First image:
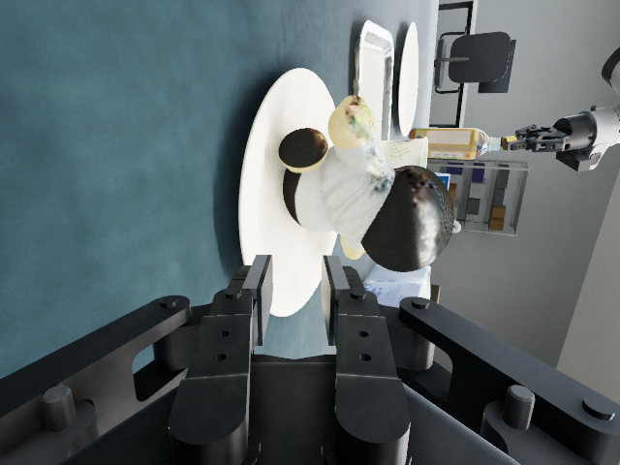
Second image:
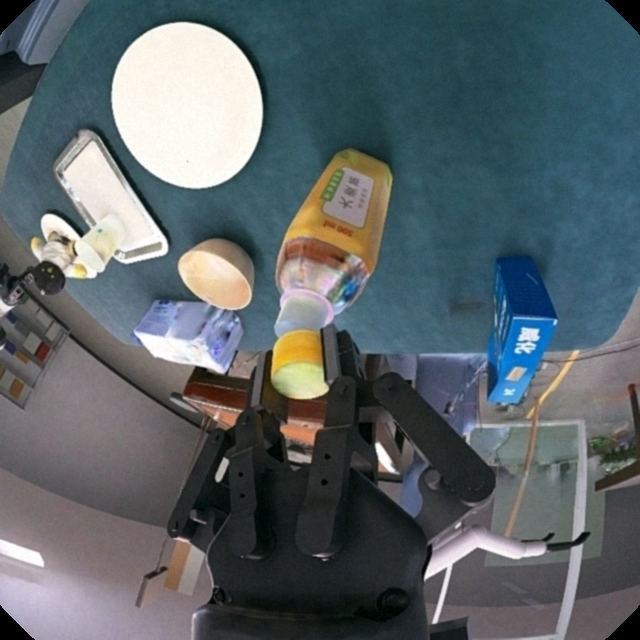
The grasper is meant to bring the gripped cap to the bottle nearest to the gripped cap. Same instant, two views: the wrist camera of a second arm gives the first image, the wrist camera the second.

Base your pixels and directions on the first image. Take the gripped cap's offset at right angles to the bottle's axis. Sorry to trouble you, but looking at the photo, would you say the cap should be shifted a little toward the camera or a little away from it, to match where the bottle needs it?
toward

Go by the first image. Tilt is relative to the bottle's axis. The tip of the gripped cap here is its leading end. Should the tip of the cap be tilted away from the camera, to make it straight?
Yes

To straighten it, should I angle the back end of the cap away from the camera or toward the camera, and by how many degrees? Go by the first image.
Toward the camera, 19 degrees

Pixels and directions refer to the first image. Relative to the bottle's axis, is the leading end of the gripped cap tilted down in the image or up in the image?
down

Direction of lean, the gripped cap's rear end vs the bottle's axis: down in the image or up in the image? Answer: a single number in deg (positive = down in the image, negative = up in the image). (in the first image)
-11
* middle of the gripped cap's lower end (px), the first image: [504, 144]
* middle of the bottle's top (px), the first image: [499, 144]
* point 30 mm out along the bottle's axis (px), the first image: [514, 144]
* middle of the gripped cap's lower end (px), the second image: [303, 351]
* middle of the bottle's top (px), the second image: [296, 335]
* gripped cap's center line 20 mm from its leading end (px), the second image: [303, 380]
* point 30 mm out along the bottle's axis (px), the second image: [279, 382]
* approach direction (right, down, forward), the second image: [0.25, -0.78, 0.57]
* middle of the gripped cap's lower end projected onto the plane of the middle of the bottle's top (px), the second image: [308, 336]
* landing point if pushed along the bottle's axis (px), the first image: [499, 143]
